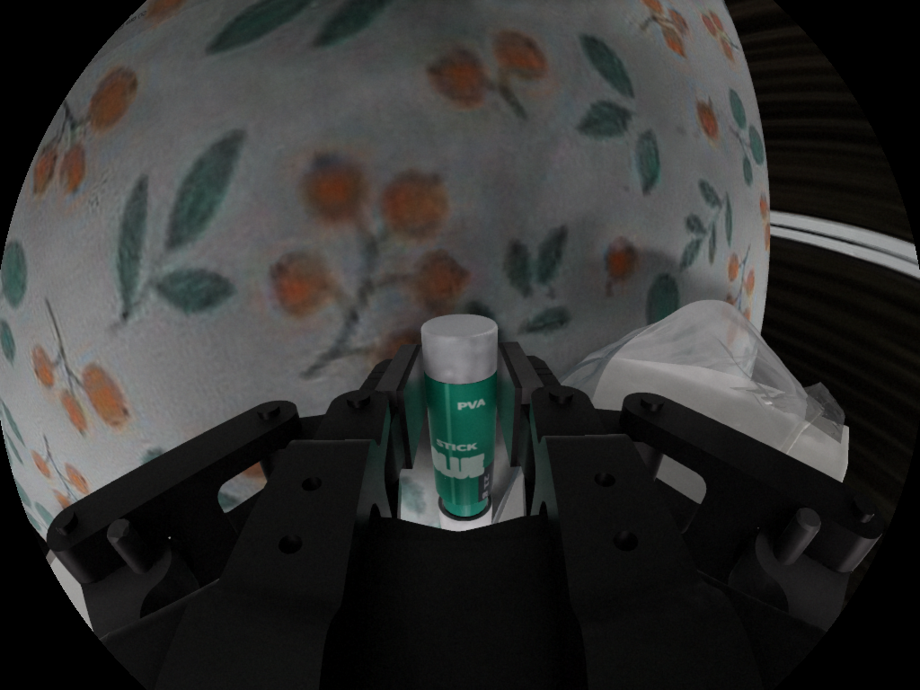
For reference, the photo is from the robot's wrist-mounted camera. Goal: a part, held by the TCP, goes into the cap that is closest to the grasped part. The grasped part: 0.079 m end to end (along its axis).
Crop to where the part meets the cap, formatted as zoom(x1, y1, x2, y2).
zoom(380, 340, 600, 560)
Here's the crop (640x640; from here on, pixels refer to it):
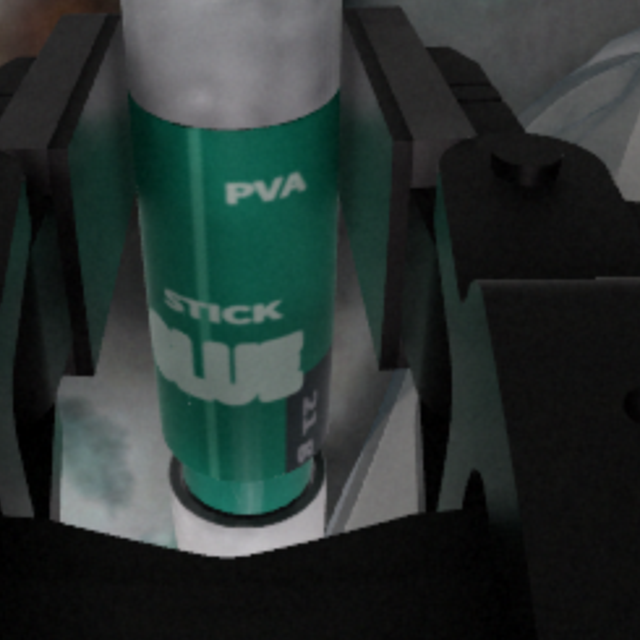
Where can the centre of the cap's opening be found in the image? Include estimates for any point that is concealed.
(247, 468)
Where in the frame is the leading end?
(247, 465)
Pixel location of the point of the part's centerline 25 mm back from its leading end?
(243, 345)
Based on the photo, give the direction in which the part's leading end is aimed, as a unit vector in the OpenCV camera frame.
[0.03, 0.93, 0.37]
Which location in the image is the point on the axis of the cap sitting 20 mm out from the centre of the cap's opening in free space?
(243, 375)
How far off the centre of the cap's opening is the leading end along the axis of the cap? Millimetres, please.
2.6 mm
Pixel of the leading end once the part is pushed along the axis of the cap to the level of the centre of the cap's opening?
(247, 476)
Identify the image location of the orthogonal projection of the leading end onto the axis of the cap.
(246, 456)
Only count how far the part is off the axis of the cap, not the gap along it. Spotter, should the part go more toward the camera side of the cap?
No
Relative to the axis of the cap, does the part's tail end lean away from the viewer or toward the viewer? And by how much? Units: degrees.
1° toward
